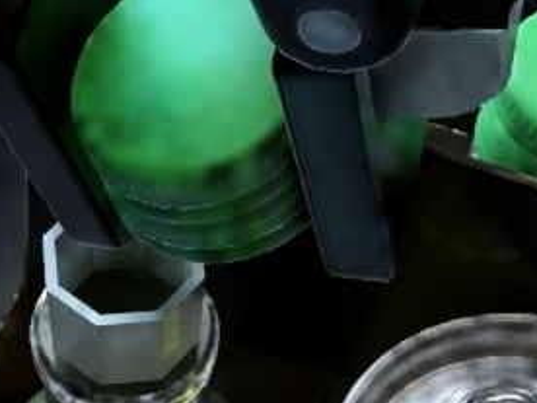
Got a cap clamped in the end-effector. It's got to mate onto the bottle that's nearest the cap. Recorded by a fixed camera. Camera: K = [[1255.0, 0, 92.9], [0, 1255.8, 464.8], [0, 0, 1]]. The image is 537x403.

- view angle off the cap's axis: 35°
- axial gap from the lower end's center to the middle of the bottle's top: 19.0 mm
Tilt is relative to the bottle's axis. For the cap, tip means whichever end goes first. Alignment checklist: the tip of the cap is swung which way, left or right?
right
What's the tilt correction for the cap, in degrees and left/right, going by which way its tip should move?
16° left
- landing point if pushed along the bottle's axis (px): (219, 268)
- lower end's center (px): (229, 164)
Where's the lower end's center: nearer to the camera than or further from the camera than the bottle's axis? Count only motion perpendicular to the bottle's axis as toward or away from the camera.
nearer
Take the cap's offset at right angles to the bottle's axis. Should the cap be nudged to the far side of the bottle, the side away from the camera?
Yes
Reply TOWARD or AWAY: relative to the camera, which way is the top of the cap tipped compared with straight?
TOWARD
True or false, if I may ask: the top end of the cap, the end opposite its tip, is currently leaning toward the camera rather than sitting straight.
True
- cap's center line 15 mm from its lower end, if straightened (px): (239, 61)
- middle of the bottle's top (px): (123, 255)
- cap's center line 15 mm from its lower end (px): (196, 79)
